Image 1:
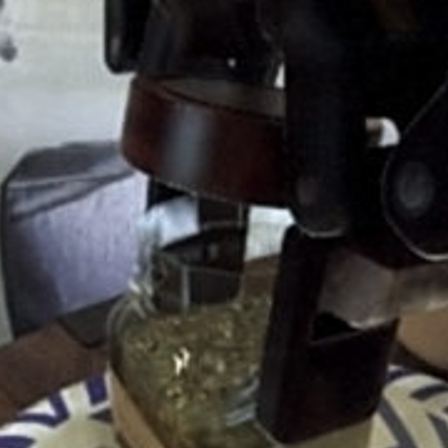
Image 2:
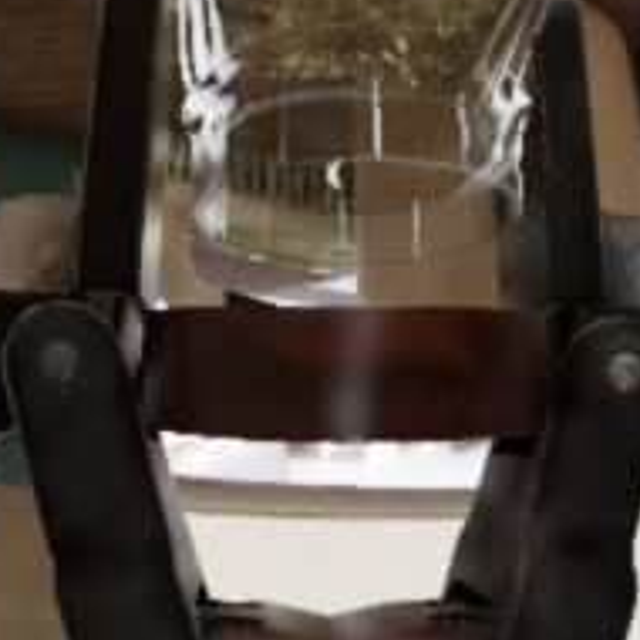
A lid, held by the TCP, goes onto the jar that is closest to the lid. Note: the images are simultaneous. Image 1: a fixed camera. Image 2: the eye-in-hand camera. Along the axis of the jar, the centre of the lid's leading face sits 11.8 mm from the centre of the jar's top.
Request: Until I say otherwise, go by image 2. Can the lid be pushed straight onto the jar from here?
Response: No. Tilt the lid's back end 10 degrees closer to the camera, pivoting on its leading end. Move the lid 1.8 mm right and 0.7 mm farther from the camera. Then slide it straight on.
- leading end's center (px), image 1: (245, 168)
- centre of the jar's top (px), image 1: (241, 226)
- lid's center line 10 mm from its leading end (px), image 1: (255, 111)
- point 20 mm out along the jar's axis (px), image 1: (243, 119)
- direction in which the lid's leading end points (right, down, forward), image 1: [-0.18, 0.98, 0.09]
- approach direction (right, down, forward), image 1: [-0.03, 0.98, 0.19]
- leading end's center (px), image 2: (344, 319)
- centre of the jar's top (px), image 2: (358, 219)
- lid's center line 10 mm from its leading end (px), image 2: (344, 411)
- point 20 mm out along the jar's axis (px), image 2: (362, 394)
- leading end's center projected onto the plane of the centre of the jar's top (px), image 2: (342, 217)
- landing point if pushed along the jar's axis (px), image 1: (244, 231)
